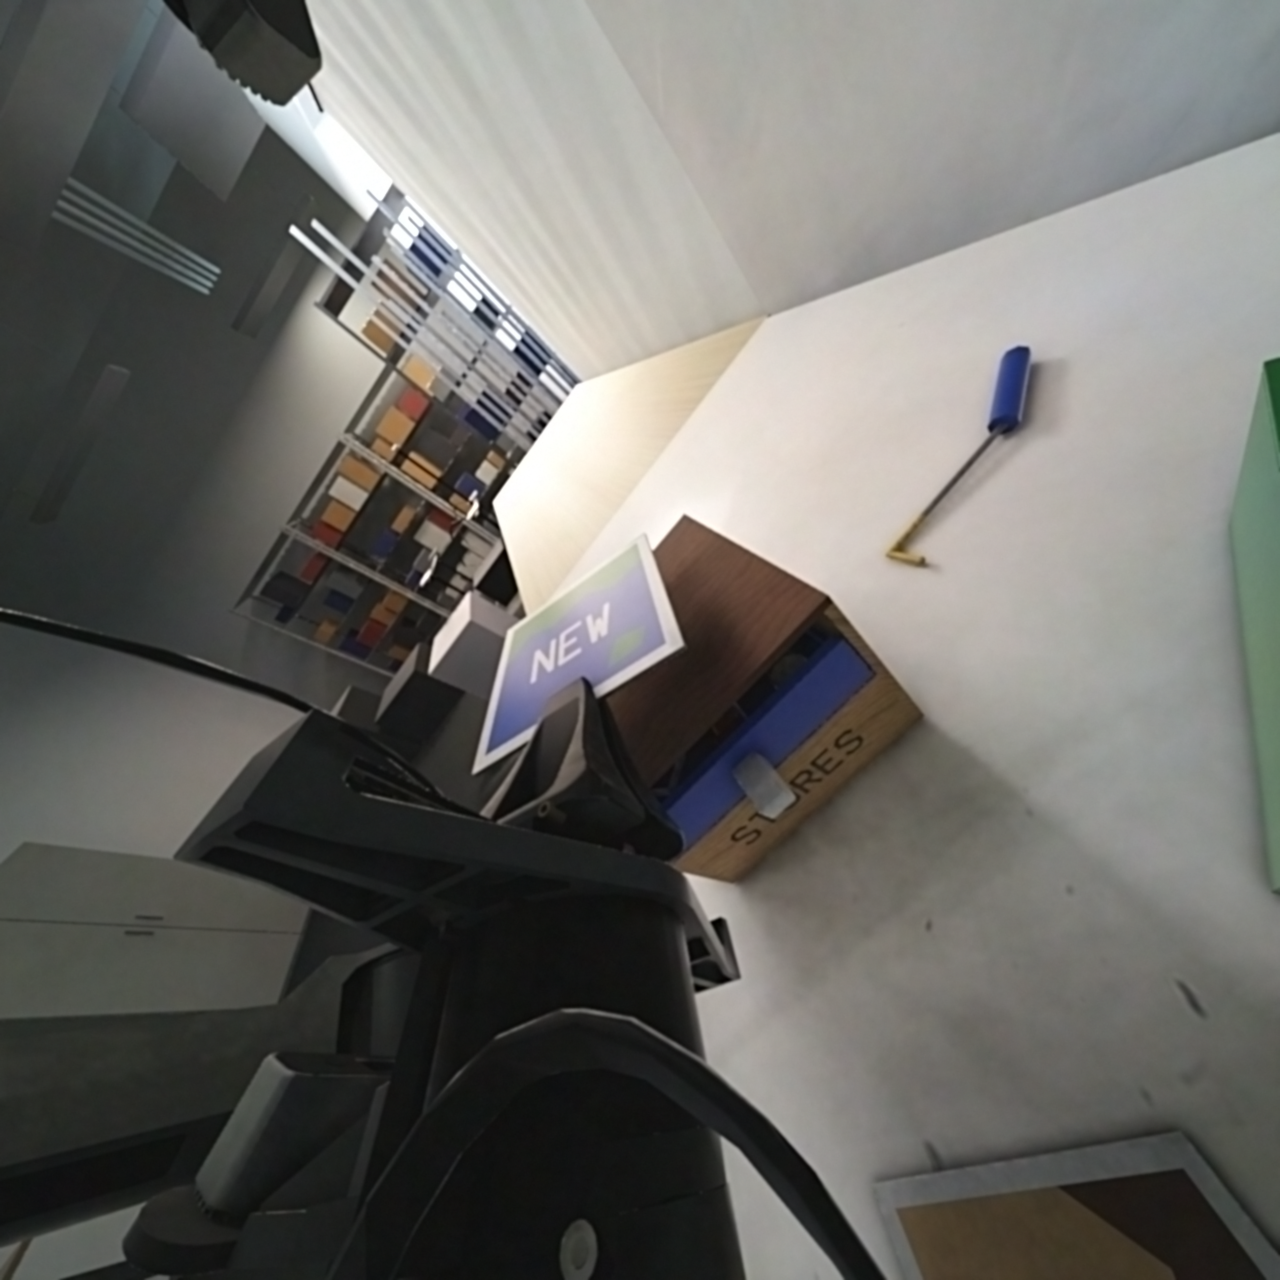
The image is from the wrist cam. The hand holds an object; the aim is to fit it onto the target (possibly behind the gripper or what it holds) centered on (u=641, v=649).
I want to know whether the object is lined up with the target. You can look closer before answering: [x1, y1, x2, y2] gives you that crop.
[490, 460, 1110, 1080]
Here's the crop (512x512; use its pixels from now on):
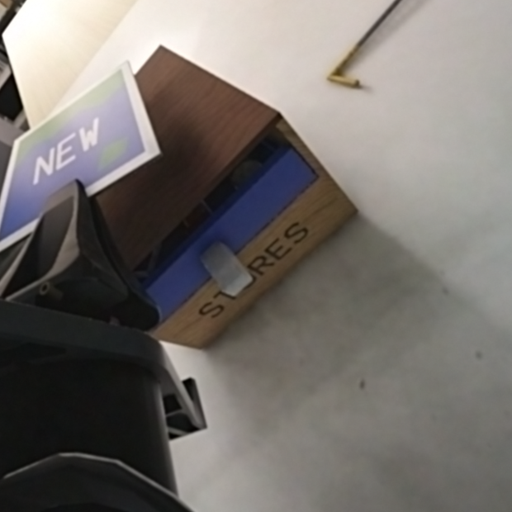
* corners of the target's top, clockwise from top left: (161, 42), (281, 111), (72, 322), (44, 180)
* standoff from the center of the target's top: 44.7 mm
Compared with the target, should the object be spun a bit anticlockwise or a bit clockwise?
anticlockwise
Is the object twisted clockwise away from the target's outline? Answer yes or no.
Yes
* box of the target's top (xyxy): [44, 42, 281, 322]
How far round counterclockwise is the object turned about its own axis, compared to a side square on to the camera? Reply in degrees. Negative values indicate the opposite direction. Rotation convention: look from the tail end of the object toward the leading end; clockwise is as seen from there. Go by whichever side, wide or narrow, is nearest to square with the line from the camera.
-26
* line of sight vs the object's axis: 64 deg
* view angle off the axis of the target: 55 deg
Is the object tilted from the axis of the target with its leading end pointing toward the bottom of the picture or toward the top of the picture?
down
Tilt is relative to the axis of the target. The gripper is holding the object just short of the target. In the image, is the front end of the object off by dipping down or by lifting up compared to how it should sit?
down
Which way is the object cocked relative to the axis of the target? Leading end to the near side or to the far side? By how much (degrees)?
far side, 1 deg
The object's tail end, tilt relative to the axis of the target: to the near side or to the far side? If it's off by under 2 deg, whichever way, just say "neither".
neither
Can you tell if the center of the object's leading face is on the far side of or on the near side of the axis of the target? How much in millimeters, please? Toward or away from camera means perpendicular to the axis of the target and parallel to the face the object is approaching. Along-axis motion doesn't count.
near side, 5.3 mm
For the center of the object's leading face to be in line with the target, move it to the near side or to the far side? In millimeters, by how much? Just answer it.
far side, 5.3 mm
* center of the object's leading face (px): (69, 147)
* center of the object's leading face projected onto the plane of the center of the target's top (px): (117, 176)
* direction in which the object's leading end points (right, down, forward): [0.57, 0.62, 0.55]
